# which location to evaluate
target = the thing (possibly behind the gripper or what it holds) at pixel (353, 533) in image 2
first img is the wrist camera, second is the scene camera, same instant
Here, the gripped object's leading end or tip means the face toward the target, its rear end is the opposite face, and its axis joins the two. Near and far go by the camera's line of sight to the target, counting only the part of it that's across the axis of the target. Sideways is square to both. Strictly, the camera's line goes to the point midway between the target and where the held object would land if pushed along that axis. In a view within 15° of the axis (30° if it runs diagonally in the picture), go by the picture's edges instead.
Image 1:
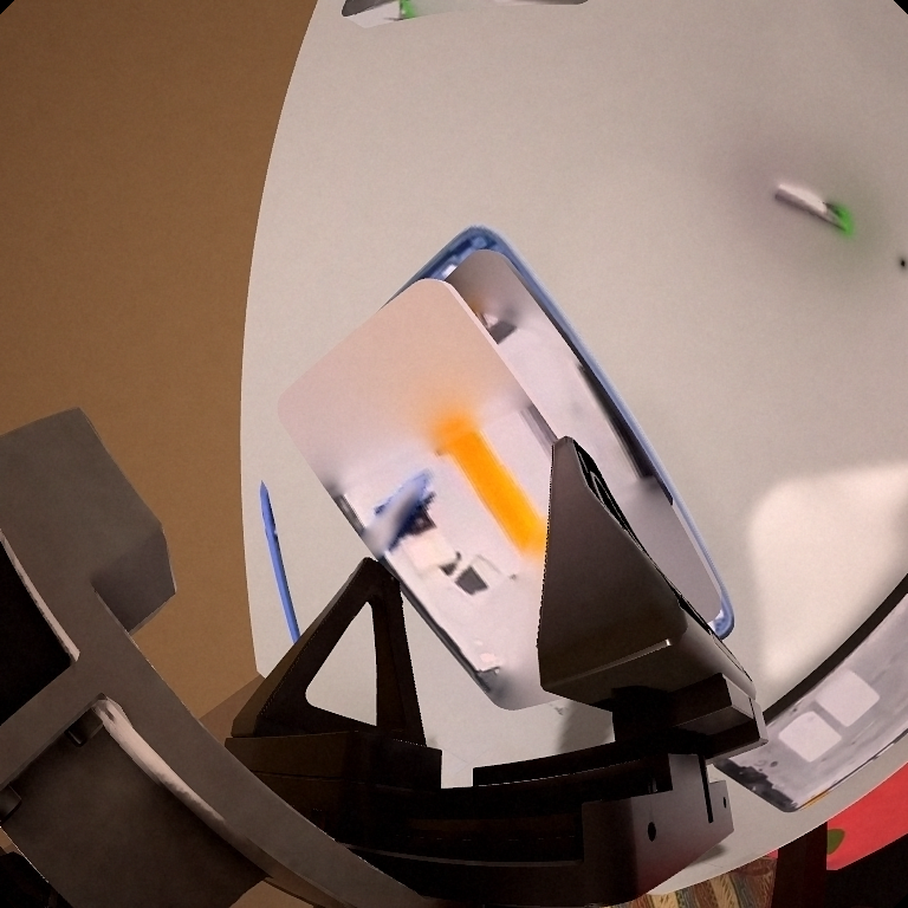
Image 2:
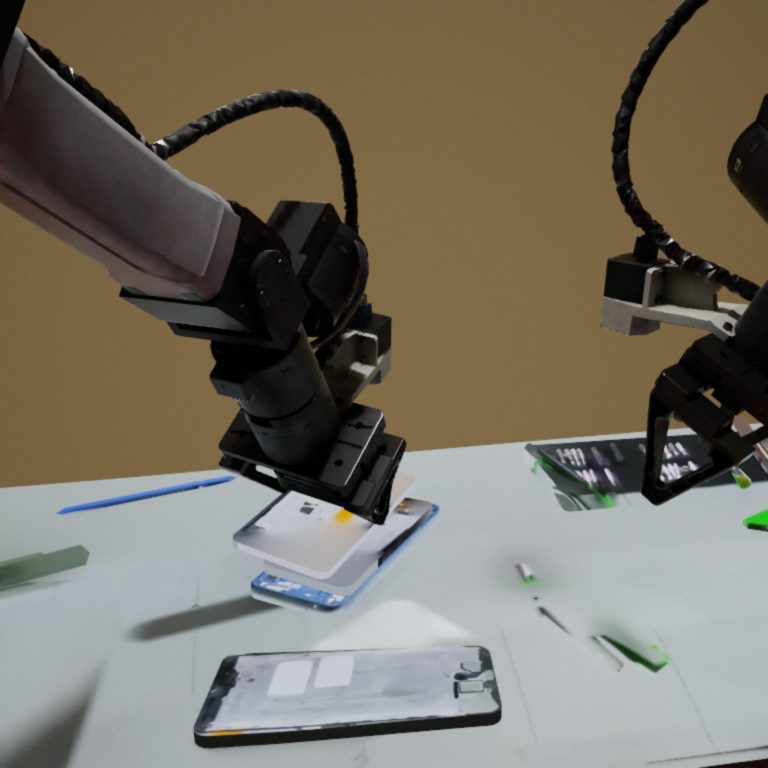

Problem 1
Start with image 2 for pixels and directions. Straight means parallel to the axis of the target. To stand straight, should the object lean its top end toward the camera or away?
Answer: away

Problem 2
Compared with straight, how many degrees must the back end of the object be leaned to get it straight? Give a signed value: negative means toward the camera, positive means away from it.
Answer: +8°

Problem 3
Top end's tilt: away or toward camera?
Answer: toward

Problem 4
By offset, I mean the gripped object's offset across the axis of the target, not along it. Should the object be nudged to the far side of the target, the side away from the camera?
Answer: No

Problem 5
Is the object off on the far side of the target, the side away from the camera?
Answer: Yes

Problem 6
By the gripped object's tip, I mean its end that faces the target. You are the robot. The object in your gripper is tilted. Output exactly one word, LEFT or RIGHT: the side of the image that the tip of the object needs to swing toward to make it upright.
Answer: RIGHT

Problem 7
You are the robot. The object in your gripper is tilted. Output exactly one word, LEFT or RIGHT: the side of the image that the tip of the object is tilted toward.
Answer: LEFT

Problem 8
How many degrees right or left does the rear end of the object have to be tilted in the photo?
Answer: 4° left.

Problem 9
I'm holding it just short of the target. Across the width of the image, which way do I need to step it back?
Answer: To the right.
